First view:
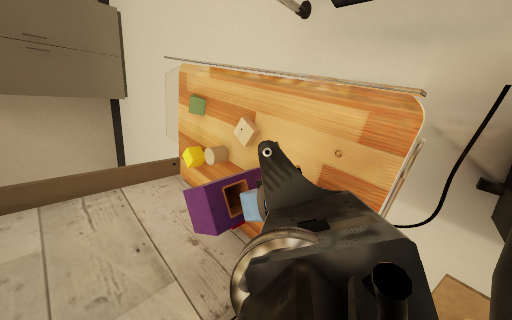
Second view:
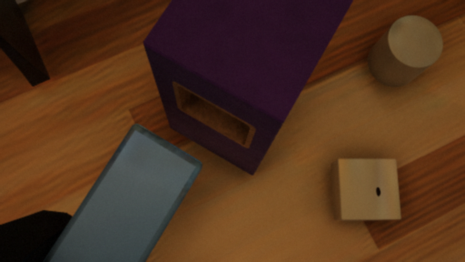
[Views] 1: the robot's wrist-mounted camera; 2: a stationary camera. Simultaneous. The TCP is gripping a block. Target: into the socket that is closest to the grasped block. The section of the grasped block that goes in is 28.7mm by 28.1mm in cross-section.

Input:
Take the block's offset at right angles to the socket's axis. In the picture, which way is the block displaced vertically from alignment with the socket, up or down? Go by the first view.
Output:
Down

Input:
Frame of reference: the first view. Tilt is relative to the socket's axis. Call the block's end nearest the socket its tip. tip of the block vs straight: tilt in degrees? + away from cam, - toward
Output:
-3°

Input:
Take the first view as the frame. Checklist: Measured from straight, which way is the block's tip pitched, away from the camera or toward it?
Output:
The tip is pitched 3° toward the camera.

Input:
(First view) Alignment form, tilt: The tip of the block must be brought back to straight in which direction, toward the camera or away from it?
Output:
The tip must be brought back 3° away from the camera.

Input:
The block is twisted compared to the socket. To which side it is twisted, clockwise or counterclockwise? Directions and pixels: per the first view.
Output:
Clockwise

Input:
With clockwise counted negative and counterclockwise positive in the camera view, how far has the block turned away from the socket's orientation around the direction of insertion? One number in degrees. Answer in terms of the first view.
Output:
-6°
